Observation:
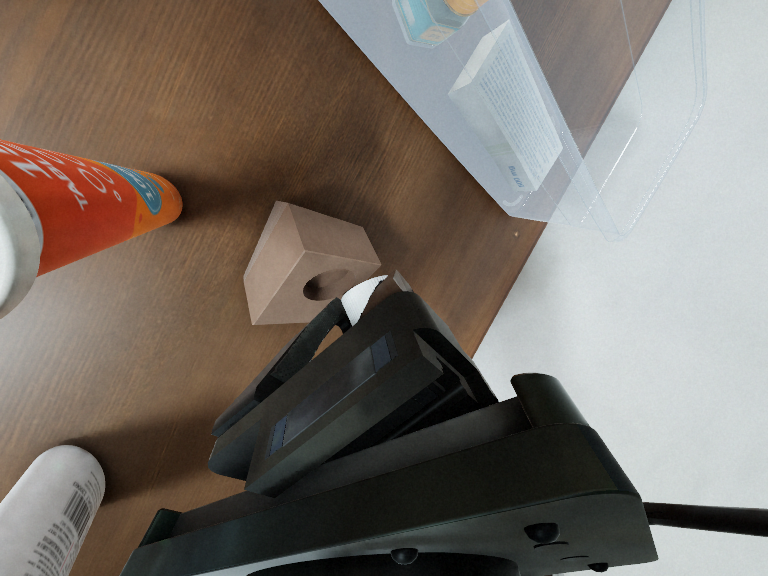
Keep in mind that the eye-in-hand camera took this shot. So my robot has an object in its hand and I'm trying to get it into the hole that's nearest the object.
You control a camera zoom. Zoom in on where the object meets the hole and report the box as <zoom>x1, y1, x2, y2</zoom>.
<zoom>270, 160, 460, 350</zoom>
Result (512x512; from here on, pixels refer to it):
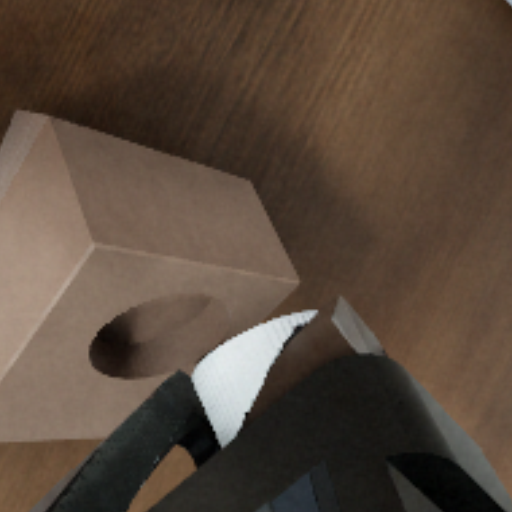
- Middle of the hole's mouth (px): [162, 339]
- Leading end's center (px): [263, 350]
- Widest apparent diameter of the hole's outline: 148 px
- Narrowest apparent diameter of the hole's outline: 74 px
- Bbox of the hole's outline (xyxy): [89, 294, 231, 379]
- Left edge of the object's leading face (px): [192, 380]
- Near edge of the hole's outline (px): [142, 303]
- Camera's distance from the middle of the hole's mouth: 14.7 cm
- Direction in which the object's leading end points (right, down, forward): [-0.42, -0.87, 0.27]
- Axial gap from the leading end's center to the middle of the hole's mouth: 1.50 cm
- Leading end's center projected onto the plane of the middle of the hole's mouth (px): [236, 290]
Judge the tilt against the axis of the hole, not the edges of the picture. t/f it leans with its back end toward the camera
false
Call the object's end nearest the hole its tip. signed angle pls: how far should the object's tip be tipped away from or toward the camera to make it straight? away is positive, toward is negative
+9.5°
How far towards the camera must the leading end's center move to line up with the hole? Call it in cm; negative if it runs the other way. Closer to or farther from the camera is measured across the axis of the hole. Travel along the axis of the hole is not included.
-0.71
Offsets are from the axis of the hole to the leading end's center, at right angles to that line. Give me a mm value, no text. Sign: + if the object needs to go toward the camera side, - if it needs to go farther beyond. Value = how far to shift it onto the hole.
-7.1
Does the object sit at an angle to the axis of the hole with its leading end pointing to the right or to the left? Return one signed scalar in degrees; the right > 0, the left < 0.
-1.3
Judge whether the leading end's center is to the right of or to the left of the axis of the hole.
Right
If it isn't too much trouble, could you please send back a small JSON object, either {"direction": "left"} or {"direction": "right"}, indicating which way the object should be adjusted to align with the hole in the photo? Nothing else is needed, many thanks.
{"direction": "left"}
